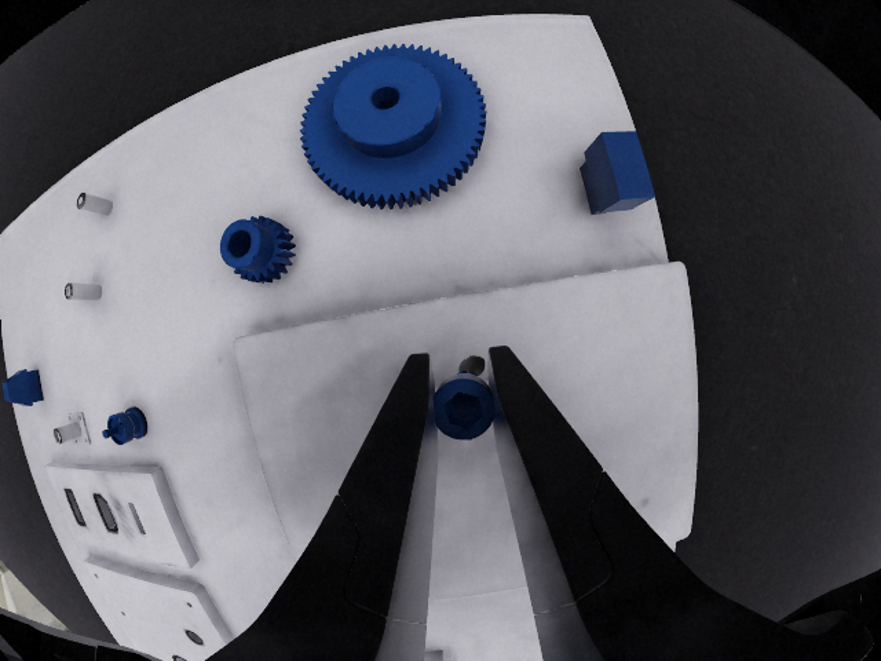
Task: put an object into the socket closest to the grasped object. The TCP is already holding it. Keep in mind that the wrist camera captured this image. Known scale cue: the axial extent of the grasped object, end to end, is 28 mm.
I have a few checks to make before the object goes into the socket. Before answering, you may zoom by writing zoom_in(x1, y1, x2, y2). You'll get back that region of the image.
zoom_in(390, 310, 530, 450)
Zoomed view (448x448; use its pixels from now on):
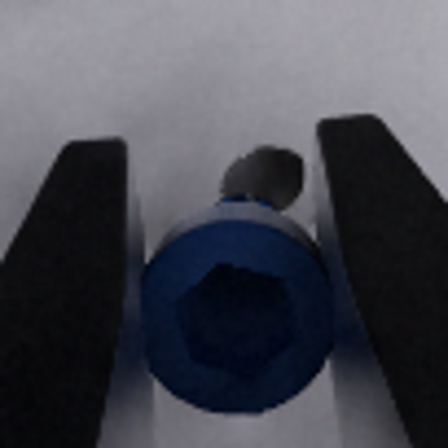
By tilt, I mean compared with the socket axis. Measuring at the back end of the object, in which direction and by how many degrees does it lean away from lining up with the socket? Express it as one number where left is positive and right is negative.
+3.5°
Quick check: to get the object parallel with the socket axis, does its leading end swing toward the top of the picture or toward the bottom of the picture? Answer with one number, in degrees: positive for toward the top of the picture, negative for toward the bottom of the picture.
1.4
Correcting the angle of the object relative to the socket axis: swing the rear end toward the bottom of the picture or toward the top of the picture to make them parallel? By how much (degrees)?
Down, 1.4°
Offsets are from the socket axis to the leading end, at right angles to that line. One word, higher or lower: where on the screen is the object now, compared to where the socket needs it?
lower
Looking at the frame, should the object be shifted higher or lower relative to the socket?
Higher
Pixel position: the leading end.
(243, 240)
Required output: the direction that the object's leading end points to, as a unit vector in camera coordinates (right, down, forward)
[0.09, -0.03, 1.00]
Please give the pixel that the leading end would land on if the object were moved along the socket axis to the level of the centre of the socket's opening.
(240, 225)
